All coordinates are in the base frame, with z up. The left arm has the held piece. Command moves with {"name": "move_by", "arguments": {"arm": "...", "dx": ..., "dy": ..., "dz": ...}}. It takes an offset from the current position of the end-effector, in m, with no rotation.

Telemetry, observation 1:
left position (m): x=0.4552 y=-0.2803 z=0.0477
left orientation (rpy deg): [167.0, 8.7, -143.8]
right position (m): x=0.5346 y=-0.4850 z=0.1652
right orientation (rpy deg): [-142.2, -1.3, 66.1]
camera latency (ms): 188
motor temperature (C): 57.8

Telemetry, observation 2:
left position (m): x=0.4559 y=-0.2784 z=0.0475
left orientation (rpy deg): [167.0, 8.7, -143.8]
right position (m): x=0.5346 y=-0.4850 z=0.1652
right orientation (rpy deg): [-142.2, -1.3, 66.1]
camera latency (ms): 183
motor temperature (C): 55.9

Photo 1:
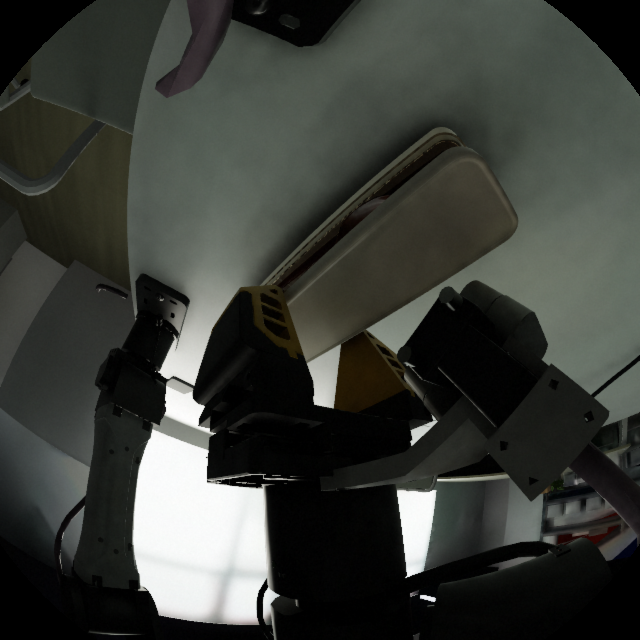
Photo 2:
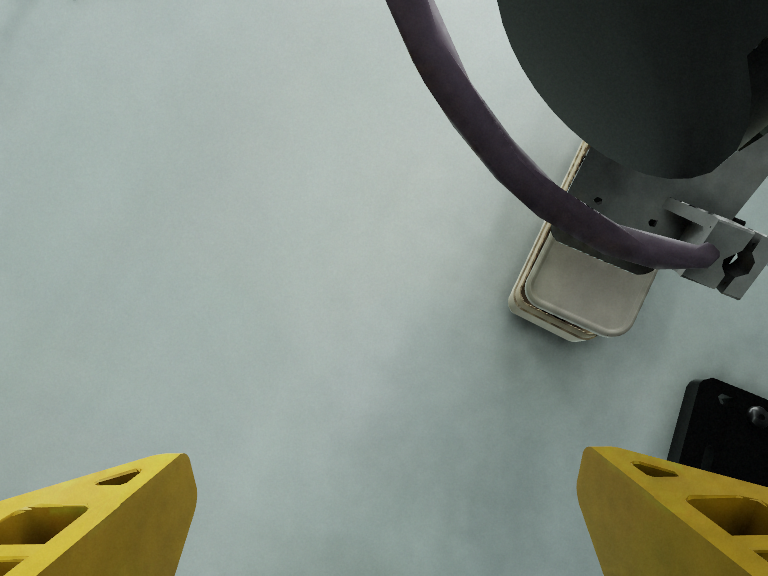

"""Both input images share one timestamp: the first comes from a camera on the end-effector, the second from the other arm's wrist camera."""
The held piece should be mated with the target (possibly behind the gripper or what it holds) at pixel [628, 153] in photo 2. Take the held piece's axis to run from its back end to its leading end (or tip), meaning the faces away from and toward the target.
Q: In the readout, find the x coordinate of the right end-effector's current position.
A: 0.5346
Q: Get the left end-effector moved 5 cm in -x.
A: {"name": "move_by", "arguments": {"arm": "left", "dx": -0.0500, "dy": 0.0000, "dz": 0.0000}}
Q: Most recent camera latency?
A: 183 ms
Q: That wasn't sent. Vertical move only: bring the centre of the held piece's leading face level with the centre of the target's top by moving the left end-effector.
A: {"name": "move_by", "arguments": {"arm": "left", "dx": 0.0000, "dy": 0.0000, "dz": -0.0297}}
